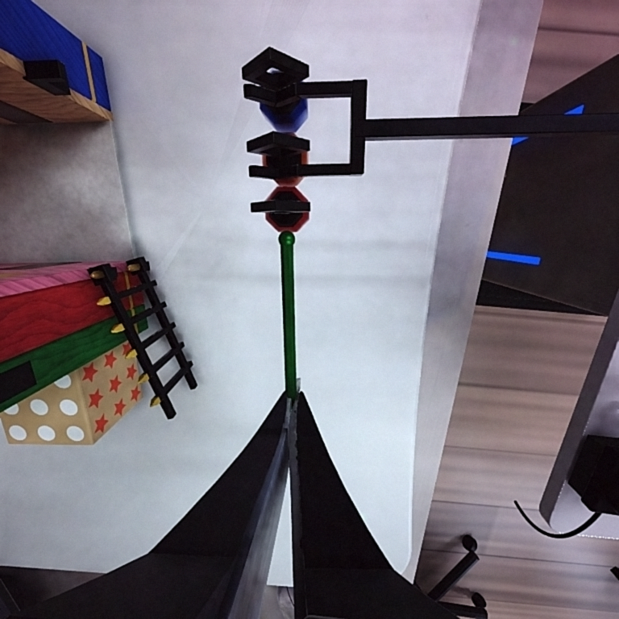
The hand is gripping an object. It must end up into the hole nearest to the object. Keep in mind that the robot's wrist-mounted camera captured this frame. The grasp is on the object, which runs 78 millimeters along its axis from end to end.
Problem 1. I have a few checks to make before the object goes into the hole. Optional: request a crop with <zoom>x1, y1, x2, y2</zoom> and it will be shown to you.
<zoom>170, 60, 430, 320</zoom>
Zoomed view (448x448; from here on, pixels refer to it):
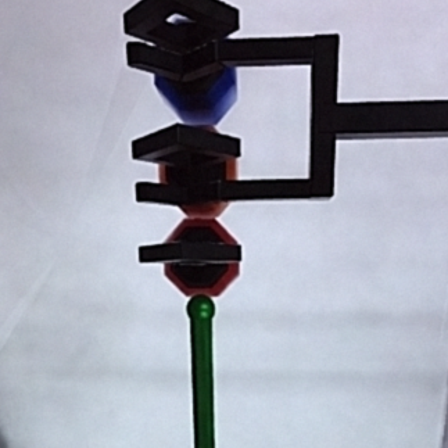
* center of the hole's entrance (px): [186, 158]
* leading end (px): [200, 293]
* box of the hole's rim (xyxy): [152, 149, 220, 165]
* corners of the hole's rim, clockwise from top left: [152, 158], [181, 149], [220, 157], [190, 165]
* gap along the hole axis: 2.28 cm
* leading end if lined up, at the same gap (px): [191, 293]
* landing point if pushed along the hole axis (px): [195, 153]
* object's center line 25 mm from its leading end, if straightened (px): [204, 426]

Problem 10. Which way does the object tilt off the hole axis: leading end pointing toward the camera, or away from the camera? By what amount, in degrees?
0°

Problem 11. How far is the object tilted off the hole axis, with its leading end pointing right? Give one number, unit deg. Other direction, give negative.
0

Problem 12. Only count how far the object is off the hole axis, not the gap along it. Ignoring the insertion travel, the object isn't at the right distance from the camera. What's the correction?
Move it farther from the camera.
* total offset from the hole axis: 0.37 cm
